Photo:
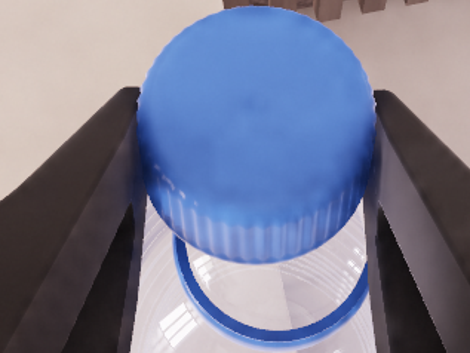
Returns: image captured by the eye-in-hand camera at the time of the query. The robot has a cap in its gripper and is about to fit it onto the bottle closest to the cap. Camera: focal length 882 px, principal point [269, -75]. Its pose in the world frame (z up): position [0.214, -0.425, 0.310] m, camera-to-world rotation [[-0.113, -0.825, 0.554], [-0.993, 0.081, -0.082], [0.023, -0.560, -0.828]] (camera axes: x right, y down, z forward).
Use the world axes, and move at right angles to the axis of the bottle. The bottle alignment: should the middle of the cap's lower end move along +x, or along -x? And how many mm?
-x, 6.3 mm
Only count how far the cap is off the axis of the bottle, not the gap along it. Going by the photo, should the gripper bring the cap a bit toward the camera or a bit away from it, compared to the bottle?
A bit toward the camera, 5.7 mm.
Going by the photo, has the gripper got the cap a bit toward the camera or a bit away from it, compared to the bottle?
A bit away from the camera, 5.7 mm.
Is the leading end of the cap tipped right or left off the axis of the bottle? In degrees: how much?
0°
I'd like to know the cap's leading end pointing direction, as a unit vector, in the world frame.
[-0.07, 0.00, -1.00]
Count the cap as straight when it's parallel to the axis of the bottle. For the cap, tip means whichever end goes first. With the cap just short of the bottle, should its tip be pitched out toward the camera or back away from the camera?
Back away from the camera
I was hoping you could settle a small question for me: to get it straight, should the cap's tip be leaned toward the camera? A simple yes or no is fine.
No
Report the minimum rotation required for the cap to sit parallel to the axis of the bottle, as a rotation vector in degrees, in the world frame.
[0, -4, 0]
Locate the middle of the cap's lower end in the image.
[256, 148]
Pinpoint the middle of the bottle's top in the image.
[279, 209]
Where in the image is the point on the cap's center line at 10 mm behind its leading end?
[256, 114]
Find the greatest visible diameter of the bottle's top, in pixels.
199 px
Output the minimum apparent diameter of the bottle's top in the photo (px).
193 px
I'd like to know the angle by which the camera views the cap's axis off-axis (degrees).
24°
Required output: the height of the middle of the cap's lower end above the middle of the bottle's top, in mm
6.1 mm
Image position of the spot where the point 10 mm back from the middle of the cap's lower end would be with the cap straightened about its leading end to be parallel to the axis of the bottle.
[256, 119]
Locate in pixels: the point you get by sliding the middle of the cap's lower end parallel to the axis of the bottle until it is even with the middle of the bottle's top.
[255, 164]
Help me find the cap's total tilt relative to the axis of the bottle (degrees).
4°
